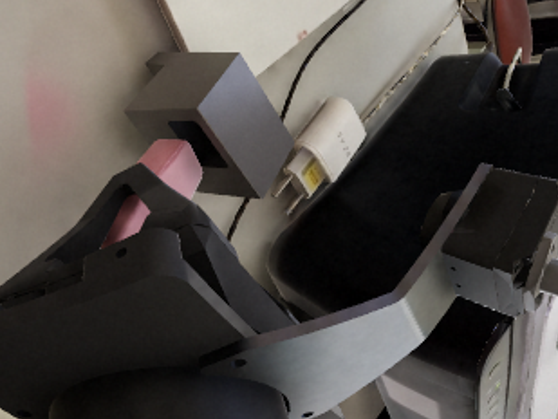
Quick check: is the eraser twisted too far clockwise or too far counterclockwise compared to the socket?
clockwise

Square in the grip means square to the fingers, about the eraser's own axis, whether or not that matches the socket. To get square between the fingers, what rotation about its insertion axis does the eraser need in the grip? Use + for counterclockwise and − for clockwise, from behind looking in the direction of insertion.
10°

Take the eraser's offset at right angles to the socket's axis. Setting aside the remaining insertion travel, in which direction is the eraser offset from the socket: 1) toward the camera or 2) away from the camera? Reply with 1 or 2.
2

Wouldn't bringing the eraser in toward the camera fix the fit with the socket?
Yes

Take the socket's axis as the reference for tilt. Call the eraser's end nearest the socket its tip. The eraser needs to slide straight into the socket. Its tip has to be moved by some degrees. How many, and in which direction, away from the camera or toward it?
7 degrees, toward the camera.

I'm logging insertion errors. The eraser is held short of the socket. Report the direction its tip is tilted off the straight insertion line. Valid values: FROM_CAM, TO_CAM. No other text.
FROM_CAM

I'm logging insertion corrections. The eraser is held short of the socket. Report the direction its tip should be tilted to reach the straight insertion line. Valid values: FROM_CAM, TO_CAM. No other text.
TO_CAM

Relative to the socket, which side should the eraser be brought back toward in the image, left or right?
Right

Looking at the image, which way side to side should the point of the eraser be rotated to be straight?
Right
